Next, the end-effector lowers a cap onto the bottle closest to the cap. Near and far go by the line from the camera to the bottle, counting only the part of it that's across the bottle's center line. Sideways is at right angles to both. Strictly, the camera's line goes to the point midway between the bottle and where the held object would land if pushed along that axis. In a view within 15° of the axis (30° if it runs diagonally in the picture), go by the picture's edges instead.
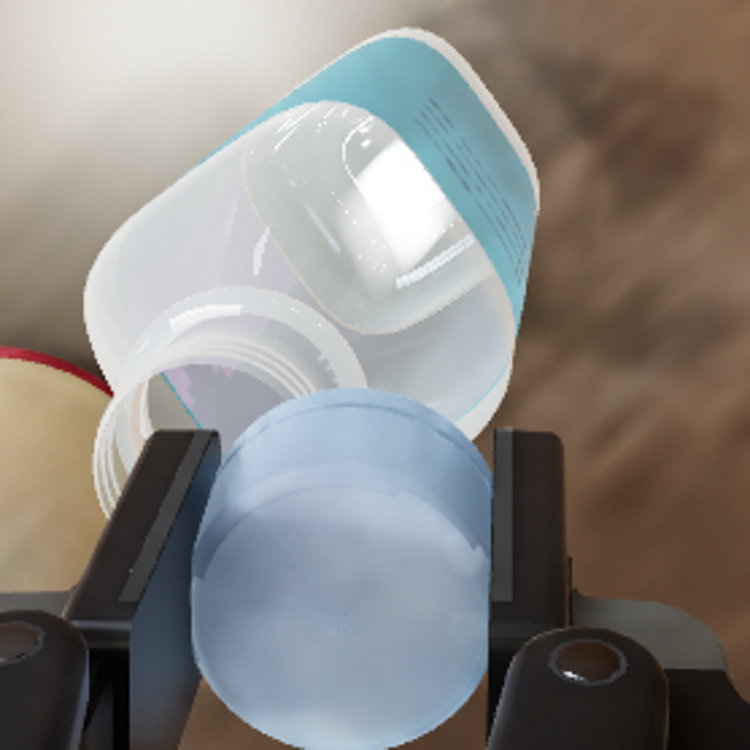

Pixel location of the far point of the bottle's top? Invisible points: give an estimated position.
(156, 576)
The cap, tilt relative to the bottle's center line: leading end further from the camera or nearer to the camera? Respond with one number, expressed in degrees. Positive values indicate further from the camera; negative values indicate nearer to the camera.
-5
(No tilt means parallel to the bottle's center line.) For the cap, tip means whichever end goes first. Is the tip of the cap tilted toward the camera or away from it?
toward
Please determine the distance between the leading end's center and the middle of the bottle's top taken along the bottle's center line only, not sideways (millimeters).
10.4
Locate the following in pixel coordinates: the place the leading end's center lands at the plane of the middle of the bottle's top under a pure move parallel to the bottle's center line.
(371, 480)
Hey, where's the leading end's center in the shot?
(355, 522)
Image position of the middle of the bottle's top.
(207, 472)
